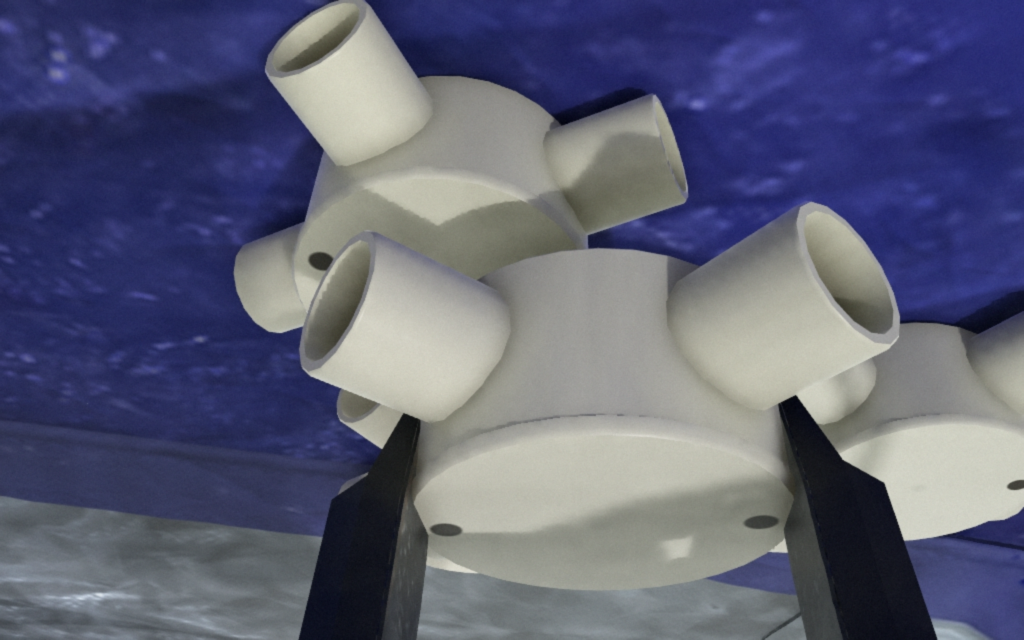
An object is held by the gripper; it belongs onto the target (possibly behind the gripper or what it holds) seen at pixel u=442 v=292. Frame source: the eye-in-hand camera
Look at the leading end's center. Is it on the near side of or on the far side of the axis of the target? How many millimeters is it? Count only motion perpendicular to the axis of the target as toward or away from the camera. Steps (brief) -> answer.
Leading end at (594, 351), target at (442, 292)
Gap along the axis ≈ 23.6 mm
Pushed straight on, it lands at (590, 264)
Its miss has a component of 32.4 px to the near side
Scale that way ≈ 3.18 px/mm
Offset = 32.4 / 3.18 = 10.2 mm
Answer: near side, 10.2 mm

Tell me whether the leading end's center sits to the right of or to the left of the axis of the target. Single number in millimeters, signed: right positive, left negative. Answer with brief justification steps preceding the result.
Leading end at (594, 351), target at (442, 292)
Gap along the axis ≈ 23.6 mm
Pushed straight on, it lands at (590, 264)
Its miss has a component of 147.1 px right
Scale that way ≈ 4.61 px/mm
Offset = 147.1 / 4.61 = 31.9 mm
Answer: 31.9

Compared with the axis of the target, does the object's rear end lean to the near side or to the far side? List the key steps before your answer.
If it were straight, the object would be seen about 51° from end-on
It's seen about 56° from end-on
Its rear end leans 56 - 51 = 5° to the far side, so its leading end points to the near side
Answer: far side

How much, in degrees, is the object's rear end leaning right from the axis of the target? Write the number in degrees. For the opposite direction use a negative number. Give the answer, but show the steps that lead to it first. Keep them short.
Leading end at (594, 351)
30 mm back along its center line: (599, 493)
If it were straight, that would be at (600, 486)
The difference has a component of 0.6 px right
At about 5.75 px/mm, that's 0.6 / 5.75 = 0.1 mm
Its rear end leans asin(0.1 / 30) = 0° that way
Answer: 0
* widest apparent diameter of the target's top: 302 px
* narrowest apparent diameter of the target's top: 205 px
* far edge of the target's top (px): (447, 382)
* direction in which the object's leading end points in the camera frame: [0.03, -0.81, 0.59]
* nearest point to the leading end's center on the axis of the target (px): (433, 377)
